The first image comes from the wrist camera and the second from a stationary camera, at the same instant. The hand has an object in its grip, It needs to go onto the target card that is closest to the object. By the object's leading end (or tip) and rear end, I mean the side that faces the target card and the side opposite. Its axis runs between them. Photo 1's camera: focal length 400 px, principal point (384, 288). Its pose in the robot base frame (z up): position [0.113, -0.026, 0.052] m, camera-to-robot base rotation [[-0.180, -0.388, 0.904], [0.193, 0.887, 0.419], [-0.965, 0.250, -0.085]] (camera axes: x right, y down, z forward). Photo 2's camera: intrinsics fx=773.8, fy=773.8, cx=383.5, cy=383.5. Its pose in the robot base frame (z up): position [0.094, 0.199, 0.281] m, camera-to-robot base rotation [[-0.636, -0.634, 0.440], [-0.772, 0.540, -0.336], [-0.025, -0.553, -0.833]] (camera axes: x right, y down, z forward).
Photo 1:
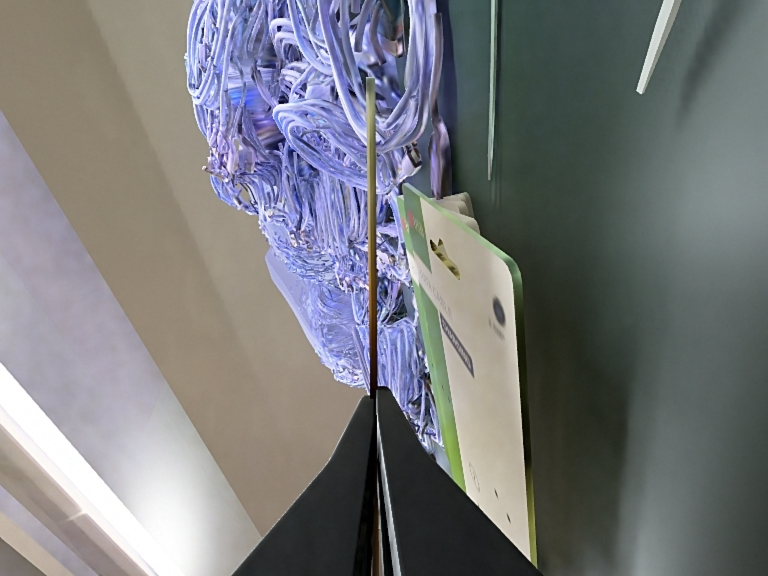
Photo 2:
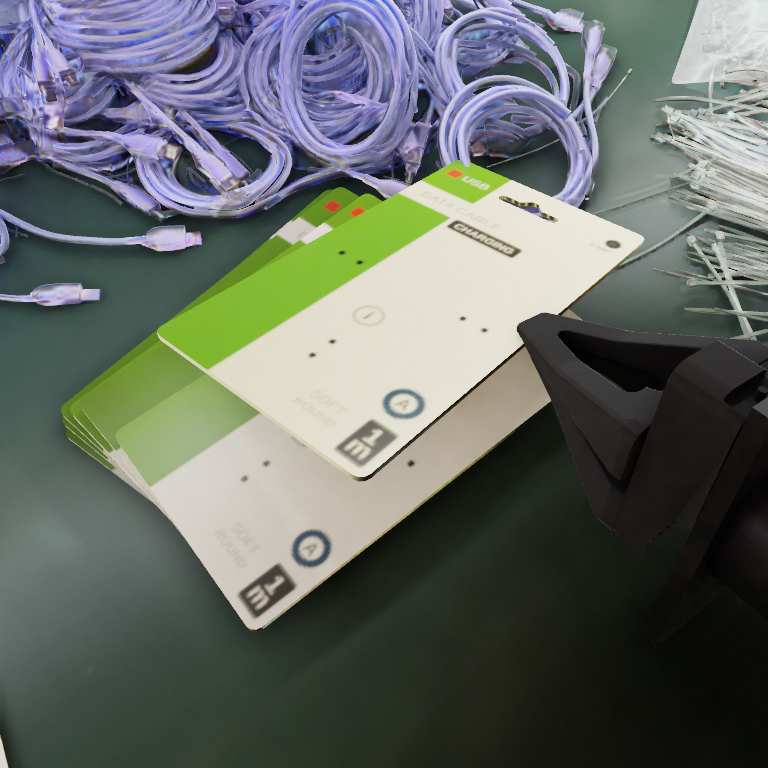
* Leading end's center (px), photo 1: (375, 362)
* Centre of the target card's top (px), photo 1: (466, 423)
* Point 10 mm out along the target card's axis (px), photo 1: (443, 430)
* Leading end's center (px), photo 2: (423, 283)
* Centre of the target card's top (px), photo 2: (371, 388)
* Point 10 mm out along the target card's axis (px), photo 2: (370, 374)
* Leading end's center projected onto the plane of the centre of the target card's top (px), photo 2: (422, 330)
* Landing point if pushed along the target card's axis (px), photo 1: (449, 342)

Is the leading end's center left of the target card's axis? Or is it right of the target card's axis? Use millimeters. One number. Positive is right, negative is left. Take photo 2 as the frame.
21

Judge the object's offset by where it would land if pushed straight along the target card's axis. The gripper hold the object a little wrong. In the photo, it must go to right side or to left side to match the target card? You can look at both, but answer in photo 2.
Left side

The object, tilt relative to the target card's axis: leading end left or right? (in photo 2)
Left

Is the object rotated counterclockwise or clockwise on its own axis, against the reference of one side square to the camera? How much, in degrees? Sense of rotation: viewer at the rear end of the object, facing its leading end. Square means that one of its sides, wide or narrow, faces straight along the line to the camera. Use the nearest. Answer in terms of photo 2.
36° clockwise

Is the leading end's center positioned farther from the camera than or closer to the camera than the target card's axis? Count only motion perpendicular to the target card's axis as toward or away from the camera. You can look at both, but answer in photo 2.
Farther

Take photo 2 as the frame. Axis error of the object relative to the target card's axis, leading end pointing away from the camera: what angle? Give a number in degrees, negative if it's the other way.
-14

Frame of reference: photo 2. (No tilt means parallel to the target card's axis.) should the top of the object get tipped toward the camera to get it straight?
yes

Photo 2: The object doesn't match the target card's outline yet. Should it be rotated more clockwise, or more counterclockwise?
It should be rotated more clockwise.

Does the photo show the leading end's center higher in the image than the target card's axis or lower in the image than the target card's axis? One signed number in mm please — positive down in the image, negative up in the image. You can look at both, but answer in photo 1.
-32

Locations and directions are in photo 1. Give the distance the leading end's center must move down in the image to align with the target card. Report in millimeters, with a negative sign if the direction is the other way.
32
